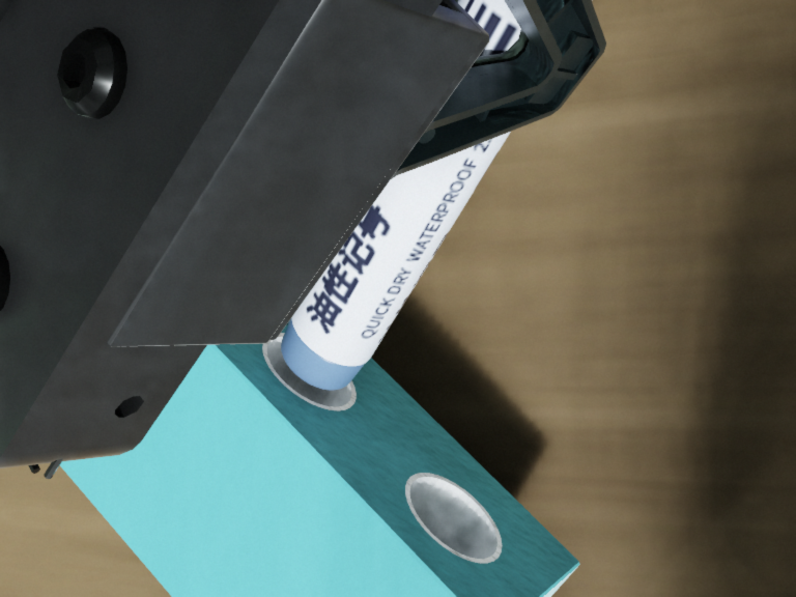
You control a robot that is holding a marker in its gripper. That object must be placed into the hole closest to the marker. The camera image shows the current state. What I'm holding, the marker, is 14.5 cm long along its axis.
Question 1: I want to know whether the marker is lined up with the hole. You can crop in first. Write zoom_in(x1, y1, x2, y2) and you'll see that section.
zoom_in(80, 70, 460, 450)
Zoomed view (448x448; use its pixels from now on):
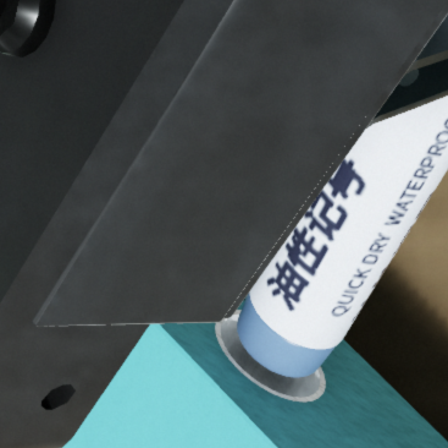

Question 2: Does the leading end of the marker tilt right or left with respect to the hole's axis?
Right

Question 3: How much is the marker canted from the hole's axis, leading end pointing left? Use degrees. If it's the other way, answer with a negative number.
-3

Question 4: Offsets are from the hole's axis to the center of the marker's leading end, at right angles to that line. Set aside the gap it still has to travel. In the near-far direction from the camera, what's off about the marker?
It's too near the camera.

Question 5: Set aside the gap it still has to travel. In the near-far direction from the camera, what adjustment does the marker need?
Move it farther from the camera.

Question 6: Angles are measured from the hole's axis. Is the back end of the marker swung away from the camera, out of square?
No

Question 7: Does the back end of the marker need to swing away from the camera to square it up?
Yes

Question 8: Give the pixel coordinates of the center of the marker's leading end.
(277, 343)

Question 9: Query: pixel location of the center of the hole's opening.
(270, 354)

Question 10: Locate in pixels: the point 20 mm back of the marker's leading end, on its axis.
(328, 253)

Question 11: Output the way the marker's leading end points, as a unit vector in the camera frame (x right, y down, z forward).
[-0.42, 0.71, 0.56]

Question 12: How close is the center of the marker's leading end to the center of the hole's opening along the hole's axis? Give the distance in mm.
3.6 mm

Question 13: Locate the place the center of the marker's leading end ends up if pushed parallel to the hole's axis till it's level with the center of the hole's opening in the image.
(266, 360)

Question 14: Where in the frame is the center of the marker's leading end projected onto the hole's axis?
(281, 338)

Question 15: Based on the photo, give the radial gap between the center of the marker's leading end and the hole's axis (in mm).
2.1

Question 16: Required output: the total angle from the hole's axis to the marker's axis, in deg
10
